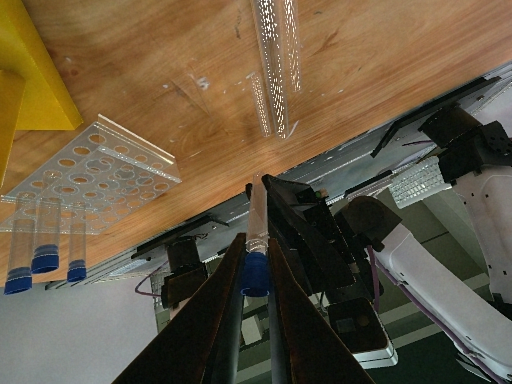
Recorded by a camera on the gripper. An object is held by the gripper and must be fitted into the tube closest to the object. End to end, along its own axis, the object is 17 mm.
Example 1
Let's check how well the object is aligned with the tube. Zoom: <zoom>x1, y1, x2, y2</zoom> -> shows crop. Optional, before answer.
<zoom>190, 220, 290, 320</zoom>
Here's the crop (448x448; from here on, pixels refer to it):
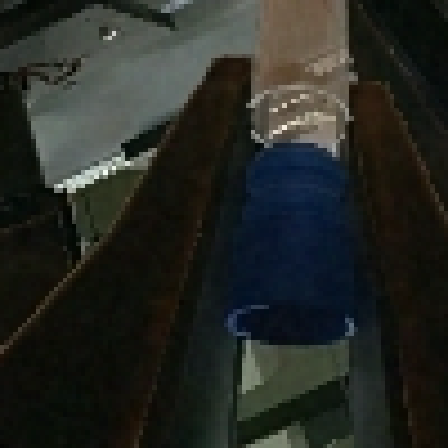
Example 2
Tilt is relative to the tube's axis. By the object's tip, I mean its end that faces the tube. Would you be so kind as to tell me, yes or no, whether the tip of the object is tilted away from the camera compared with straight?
No
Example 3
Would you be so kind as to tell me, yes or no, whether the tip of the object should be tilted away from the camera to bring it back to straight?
Yes
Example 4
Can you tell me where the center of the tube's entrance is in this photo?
(297, 121)
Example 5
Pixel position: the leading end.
(297, 161)
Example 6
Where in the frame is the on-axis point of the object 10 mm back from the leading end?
(293, 254)
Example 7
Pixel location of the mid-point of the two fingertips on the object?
(298, 64)
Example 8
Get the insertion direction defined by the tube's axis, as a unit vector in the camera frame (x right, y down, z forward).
[0.04, -0.57, 0.82]
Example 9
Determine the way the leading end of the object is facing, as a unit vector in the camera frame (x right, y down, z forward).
[0.04, -0.68, 0.73]
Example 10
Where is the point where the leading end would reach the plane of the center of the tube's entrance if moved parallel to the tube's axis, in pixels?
(298, 132)
